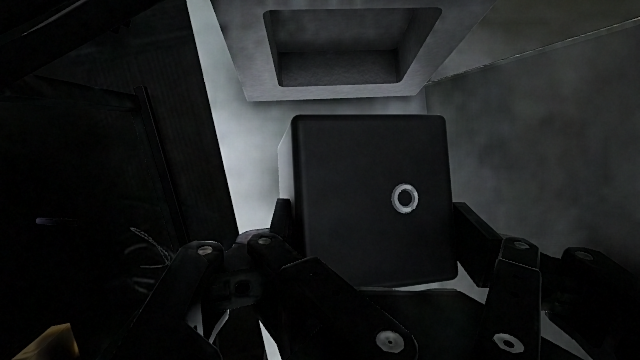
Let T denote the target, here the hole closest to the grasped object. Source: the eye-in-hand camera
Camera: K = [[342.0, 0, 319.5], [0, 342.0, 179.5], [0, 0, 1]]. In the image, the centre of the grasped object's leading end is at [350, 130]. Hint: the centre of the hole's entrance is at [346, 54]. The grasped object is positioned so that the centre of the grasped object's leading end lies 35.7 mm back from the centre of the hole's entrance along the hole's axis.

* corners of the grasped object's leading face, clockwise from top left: [293, 112], [452, 112], [386, 141], [273, 144]
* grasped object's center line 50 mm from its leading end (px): [357, 223]
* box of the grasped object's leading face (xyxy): [273, 112, 452, 144]
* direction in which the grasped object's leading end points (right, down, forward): [-0.07, -1.00, 0.07]
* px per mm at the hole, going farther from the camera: 1.0
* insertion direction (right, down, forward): [-0.07, -0.99, 0.15]
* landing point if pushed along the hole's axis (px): [345, 68]
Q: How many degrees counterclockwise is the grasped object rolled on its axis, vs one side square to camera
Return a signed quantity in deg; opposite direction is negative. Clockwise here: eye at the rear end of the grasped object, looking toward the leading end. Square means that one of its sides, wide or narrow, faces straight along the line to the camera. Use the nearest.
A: -21
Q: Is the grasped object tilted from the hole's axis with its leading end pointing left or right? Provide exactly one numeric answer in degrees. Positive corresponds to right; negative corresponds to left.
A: 0
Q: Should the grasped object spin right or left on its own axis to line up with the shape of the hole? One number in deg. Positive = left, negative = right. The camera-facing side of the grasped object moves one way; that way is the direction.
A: +10
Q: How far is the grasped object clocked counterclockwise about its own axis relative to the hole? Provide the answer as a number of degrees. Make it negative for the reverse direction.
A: -10
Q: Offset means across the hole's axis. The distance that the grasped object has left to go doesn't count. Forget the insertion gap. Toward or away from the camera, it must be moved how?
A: Toward the camera
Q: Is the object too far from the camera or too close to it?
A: Too far from the camera, by 14.6 mm.
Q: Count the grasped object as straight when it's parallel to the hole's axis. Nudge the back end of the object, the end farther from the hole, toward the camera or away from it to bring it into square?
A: Toward the camera
